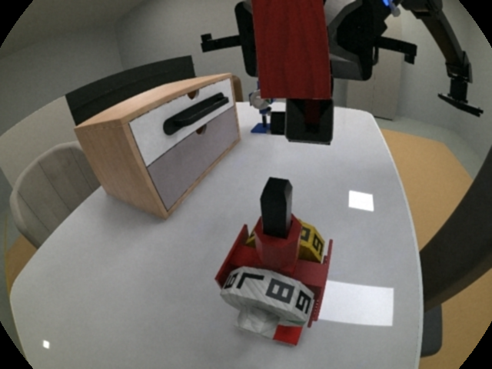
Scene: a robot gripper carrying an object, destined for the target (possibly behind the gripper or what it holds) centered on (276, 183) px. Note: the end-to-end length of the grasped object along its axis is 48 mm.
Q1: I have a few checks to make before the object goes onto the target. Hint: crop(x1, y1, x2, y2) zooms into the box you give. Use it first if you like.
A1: crop(170, 0, 440, 270)
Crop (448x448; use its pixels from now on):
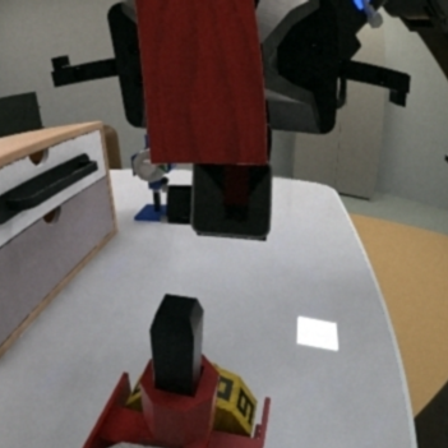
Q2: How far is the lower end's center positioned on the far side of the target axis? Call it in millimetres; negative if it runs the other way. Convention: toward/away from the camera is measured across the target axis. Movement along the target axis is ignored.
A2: 6.0
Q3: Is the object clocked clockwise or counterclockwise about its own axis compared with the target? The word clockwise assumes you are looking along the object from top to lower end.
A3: Counterclockwise
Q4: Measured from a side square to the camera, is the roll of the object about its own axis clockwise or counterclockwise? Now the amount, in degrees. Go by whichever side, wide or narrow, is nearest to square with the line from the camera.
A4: Clockwise, 5 degrees
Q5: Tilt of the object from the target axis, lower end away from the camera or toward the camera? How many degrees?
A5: Toward, 10 degrees
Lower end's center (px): (217, 158)
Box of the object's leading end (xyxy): [149, 155, 267, 165]
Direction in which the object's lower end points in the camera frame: [0.09, 0.88, 0.47]
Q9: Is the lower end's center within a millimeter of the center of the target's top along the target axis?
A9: No
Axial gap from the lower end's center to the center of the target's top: 35.8 mm
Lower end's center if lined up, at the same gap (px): (169, 165)
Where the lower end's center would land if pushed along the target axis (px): (215, 292)
